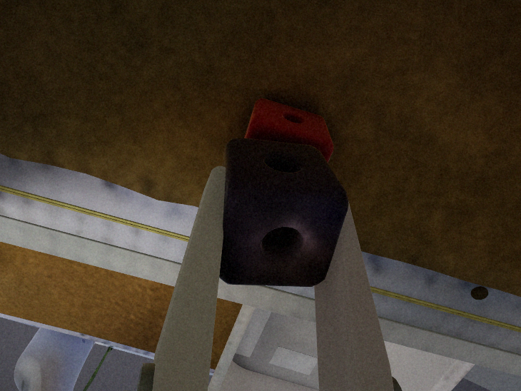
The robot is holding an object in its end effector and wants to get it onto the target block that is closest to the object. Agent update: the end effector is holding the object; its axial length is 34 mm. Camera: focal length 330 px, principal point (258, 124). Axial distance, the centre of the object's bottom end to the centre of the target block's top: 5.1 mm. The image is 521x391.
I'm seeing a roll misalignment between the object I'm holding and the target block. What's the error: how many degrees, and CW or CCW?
6° CCW

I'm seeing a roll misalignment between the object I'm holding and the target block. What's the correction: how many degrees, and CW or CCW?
6° CW

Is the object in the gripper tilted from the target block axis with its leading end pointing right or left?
Left

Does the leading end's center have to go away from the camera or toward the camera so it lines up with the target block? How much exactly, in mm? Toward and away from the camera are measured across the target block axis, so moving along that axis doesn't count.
Toward, 1.1 mm

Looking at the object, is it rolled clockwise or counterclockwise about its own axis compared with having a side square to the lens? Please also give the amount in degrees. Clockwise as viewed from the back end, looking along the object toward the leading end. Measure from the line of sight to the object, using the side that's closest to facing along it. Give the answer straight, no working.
Clockwise, 23°

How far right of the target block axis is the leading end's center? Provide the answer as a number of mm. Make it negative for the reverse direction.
-5.4

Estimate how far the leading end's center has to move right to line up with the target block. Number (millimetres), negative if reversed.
5.4

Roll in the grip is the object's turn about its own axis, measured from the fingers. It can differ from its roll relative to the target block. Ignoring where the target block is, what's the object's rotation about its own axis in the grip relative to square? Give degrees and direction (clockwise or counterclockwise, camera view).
5° counterclockwise

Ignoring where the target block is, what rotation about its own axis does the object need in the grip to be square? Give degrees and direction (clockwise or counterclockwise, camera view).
5° clockwise

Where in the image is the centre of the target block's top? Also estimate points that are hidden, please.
(280, 171)

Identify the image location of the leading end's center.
(265, 179)

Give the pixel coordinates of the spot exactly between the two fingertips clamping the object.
(273, 187)

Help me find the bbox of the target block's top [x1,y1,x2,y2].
[230, 123, 334, 214]

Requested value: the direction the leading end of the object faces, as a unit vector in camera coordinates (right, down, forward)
[-0.12, -0.38, 0.92]

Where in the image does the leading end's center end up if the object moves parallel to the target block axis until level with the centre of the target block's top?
(265, 172)
